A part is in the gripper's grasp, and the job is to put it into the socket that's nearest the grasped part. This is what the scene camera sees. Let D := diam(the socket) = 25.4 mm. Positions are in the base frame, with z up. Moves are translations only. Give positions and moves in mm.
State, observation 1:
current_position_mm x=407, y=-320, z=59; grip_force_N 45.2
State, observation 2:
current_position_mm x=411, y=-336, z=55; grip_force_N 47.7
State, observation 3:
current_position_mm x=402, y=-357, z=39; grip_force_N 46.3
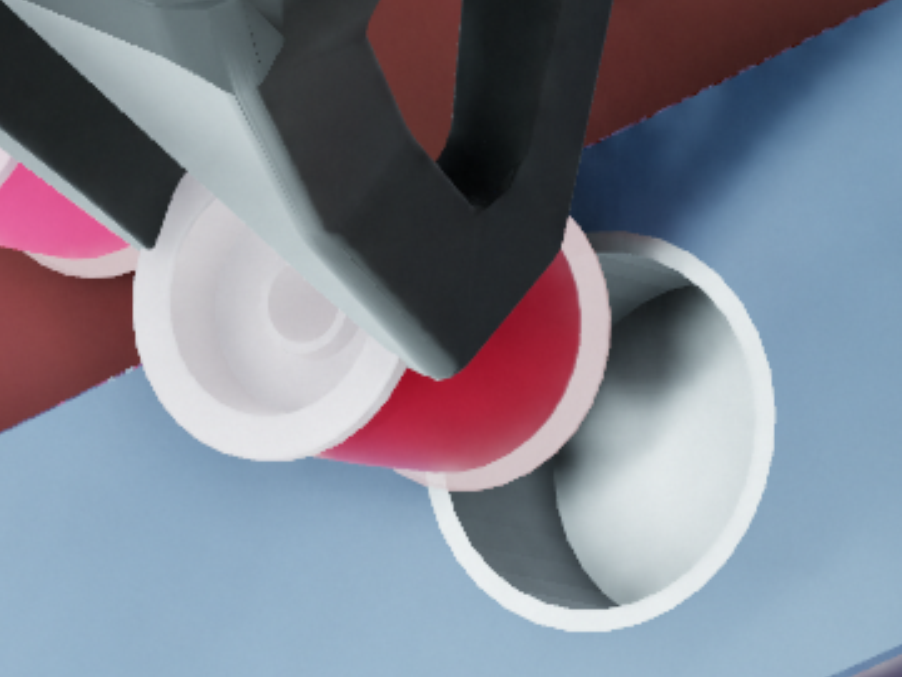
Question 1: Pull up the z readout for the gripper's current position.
39
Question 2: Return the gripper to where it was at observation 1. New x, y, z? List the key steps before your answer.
Now at x=402, y=-357, z=39
Move by x=5, y=37, z=20
x: 402 + 5 = 407
y: -357 + 37 = -320
z: 39 + 20 = 59
=> x=407, y=-320, z=59
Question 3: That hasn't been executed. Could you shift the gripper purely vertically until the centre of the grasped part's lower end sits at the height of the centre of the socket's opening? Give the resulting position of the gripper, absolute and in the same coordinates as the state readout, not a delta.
x=402, y=-357, z=38
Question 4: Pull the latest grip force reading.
46.3 N
